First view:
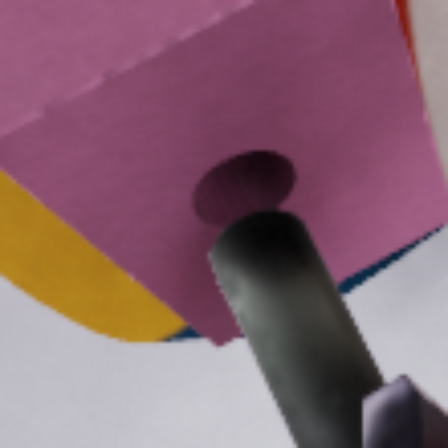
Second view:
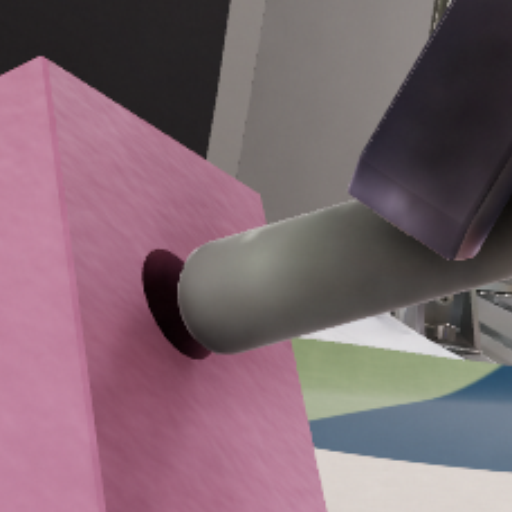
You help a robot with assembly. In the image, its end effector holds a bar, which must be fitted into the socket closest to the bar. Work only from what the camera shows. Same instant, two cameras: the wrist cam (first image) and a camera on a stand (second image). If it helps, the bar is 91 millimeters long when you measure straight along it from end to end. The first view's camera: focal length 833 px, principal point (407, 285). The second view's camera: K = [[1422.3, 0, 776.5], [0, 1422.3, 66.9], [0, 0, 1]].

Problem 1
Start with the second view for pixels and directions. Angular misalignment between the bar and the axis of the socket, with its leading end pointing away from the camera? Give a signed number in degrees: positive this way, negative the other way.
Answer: +7

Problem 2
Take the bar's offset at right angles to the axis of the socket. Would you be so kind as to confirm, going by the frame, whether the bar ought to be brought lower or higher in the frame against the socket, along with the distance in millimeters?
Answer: Higher, 1 mm

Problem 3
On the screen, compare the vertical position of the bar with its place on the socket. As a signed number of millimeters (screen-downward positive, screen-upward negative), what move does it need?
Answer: -1 mm

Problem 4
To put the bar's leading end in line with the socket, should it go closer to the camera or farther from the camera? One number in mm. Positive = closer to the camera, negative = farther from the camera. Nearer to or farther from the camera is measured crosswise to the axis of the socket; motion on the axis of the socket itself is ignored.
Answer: -3

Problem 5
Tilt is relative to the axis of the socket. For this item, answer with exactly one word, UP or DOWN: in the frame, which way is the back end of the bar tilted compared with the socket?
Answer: DOWN

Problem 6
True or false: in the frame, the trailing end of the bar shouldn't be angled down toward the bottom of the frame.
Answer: True
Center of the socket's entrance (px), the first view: (245, 190)
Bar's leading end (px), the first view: (246, 221)
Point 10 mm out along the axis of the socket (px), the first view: (270, 240)
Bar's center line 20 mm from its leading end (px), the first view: (302, 335)
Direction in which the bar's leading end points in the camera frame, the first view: [-0.46, -0.86, 0.24]
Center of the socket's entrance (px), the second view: (179, 303)
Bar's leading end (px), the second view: (193, 306)
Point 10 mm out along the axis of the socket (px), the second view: (242, 273)
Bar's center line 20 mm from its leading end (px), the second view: (323, 269)
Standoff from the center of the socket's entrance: 3 mm
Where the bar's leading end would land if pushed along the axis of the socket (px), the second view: (173, 316)
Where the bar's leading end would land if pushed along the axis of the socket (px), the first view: (239, 205)
